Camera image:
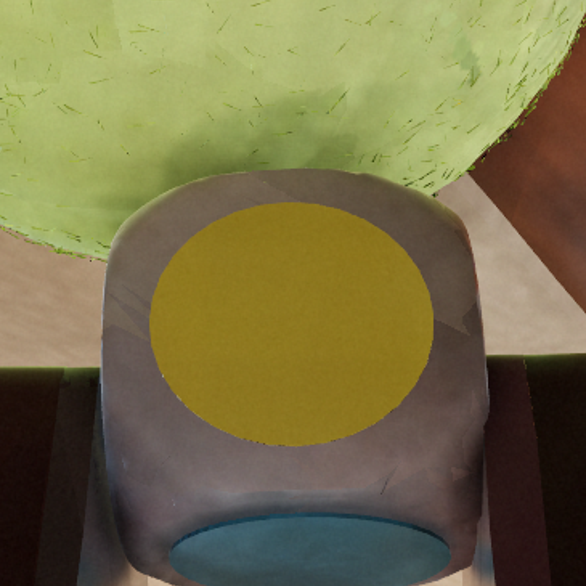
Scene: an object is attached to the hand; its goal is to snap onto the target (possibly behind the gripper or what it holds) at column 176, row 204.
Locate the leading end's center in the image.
[294, 247]

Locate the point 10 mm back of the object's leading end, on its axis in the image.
[296, 399]

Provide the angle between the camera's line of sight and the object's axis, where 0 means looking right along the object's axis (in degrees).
60

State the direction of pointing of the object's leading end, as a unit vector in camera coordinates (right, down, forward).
[-0.03, -0.89, 0.45]

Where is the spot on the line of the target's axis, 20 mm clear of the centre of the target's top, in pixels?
[168, 495]

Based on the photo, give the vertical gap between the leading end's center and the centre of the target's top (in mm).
5.9

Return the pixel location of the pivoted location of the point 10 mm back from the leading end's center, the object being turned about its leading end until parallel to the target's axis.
[296, 398]

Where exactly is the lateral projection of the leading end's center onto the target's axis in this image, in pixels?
[174, 284]

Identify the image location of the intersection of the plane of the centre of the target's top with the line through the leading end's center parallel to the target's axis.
[293, 165]

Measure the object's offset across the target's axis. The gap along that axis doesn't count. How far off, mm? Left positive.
-7.3 mm

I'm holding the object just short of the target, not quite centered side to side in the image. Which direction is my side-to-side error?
Rightward.

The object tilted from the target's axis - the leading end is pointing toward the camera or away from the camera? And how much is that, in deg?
1 deg toward

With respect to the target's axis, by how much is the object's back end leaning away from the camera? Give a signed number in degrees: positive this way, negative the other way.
1

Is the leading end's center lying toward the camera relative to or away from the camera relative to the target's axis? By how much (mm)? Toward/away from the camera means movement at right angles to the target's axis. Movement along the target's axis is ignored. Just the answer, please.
4.6 mm toward

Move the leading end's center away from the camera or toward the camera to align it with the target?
Away
